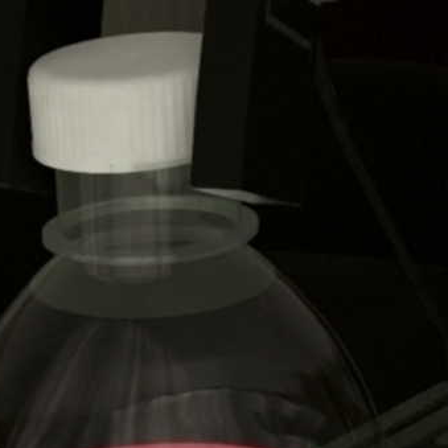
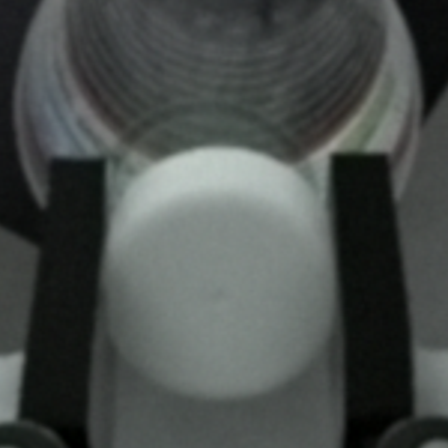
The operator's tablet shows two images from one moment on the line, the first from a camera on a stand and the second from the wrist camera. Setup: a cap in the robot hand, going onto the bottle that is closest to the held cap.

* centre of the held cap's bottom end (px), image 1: (138, 140)
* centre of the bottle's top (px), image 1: (149, 222)
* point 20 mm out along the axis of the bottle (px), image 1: (141, 70)
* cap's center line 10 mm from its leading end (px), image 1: (132, 64)
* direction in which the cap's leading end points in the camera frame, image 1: [0.12, 0.89, 0.44]
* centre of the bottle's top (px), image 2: (207, 208)
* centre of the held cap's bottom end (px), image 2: (220, 257)
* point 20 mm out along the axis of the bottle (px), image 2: (201, 283)
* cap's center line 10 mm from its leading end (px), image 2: (219, 295)
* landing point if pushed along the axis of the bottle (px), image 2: (222, 220)
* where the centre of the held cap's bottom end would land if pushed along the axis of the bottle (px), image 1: (142, 217)
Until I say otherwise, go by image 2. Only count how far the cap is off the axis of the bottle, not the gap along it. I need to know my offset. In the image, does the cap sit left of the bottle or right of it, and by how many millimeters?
Right of it, 2.0 mm
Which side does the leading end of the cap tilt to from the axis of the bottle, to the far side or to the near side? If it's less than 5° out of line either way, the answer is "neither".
neither
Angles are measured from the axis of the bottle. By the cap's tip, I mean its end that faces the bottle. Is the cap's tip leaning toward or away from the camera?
It's leaning away from the camera.
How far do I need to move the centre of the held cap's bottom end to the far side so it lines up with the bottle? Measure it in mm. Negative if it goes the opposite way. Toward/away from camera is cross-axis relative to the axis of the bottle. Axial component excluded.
-1.6
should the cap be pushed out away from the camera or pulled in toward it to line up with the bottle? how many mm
pulled in toward the camera, 1.6 mm
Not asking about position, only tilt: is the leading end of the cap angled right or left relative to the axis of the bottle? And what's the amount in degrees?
0°
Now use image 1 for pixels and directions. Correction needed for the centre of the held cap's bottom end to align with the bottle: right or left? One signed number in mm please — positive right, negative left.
0.9
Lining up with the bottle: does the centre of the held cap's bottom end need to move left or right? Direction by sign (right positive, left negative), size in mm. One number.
0.9
